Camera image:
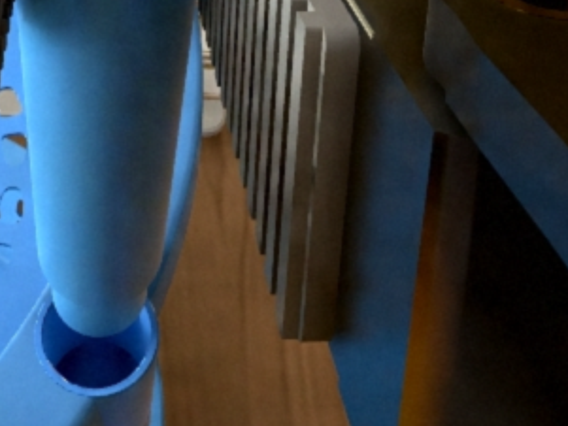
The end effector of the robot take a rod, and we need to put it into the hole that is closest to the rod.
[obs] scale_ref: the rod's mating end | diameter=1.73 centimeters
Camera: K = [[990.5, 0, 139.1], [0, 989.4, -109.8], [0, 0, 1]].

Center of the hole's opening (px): (96, 331)
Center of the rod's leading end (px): (99, 290)
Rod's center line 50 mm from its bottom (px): (102, 150)
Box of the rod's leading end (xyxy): [52, 244, 146, 338]
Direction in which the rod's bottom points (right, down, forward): [-0.04, 0.70, 0.72]
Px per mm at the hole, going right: 5.5
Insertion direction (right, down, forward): [-0.02, 0.74, 0.67]
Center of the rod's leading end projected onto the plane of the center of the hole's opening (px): (99, 301)
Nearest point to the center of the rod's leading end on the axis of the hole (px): (96, 321)
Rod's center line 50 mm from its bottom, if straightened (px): (97, 133)

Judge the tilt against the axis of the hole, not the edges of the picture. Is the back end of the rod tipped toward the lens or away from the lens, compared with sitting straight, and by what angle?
Toward the lens, 3.3°

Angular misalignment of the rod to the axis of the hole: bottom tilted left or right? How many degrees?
Left, 0.8 degrees

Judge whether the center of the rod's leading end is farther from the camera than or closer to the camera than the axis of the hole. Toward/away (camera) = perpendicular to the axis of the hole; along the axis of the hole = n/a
Farther
